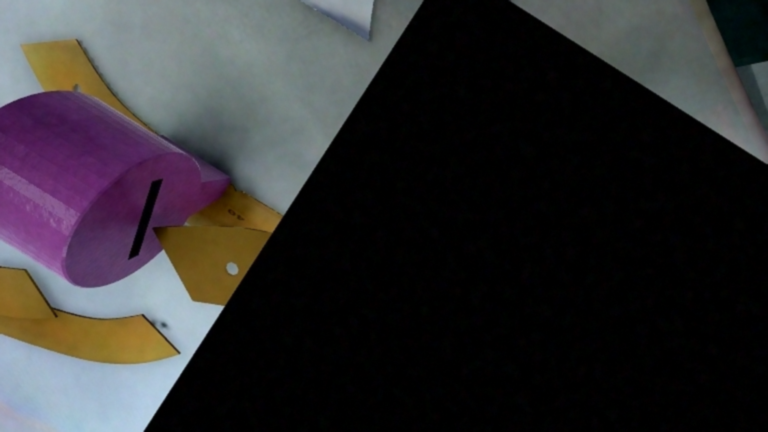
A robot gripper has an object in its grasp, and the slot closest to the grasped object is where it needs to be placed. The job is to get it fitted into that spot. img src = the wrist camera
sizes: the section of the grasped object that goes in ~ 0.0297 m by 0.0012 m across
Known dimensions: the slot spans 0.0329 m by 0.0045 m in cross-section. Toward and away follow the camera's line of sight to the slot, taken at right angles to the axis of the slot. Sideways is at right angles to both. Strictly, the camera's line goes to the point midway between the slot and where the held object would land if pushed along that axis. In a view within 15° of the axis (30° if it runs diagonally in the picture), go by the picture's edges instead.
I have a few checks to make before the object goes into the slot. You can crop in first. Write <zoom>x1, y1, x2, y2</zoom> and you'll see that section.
<zoom>110, 160, 260, 310</zoom>
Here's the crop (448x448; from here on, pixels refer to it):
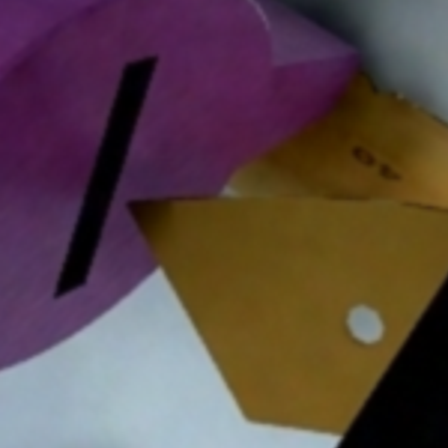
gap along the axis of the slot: 2 mm

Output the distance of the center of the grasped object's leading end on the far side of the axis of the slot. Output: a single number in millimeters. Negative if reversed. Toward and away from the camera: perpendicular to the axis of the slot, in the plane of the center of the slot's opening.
4

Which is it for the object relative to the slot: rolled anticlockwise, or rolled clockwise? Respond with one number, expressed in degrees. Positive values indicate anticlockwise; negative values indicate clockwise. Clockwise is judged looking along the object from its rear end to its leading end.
-8

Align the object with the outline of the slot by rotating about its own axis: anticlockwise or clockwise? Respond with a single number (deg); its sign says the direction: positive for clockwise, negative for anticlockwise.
-8
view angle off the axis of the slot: 62°
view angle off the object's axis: 64°
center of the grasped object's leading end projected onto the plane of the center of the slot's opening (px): (116, 193)
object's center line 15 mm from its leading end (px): (239, 272)
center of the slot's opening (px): (103, 181)
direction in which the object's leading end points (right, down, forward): [-0.84, -0.54, -0.01]
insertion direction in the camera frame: [-0.85, -0.53, 0.00]
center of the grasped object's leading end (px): (129, 201)
